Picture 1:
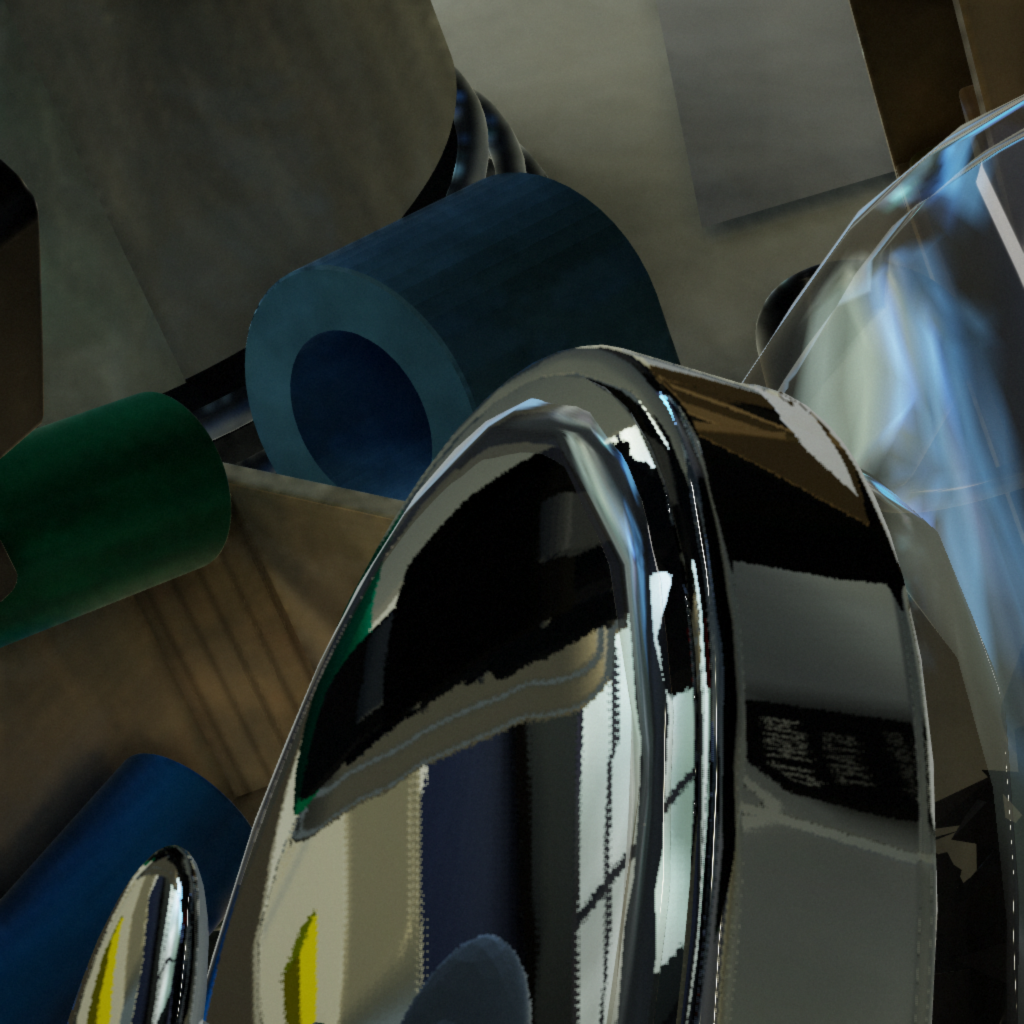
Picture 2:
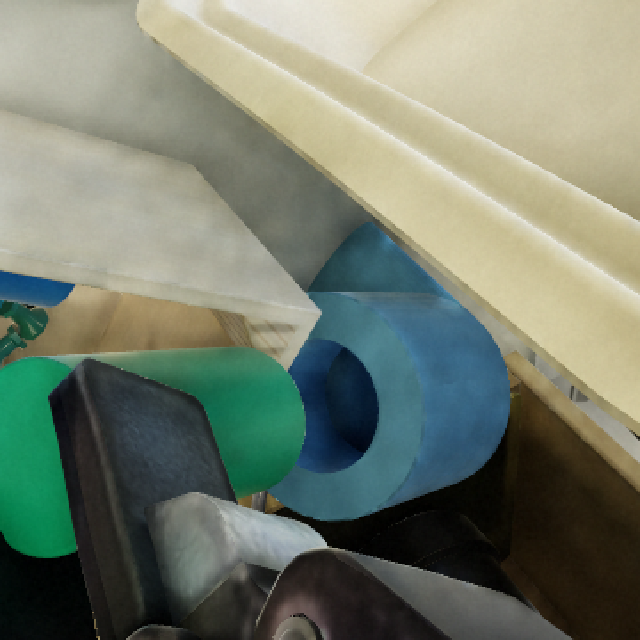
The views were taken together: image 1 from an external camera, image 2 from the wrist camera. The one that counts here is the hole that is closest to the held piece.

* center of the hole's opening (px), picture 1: [360, 419]
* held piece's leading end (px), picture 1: [173, 479]
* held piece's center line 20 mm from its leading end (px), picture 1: [66, 518]
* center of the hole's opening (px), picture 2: [318, 405]
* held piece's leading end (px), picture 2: [240, 419]
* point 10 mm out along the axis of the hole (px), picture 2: [293, 409]
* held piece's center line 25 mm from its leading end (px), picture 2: [164, 433]
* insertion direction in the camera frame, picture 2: [0.64, 0.02, 0.76]
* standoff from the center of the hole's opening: 36 mm
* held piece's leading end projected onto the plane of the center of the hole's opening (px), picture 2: [340, 403]
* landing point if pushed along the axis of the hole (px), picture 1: [337, 391]

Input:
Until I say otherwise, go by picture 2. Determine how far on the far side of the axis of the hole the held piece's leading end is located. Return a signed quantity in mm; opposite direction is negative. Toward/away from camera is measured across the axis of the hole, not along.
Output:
-6

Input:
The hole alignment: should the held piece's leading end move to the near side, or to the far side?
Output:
far side

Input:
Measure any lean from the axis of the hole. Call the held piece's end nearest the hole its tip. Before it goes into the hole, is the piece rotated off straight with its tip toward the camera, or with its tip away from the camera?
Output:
It's rotated with its tip away from the camera.
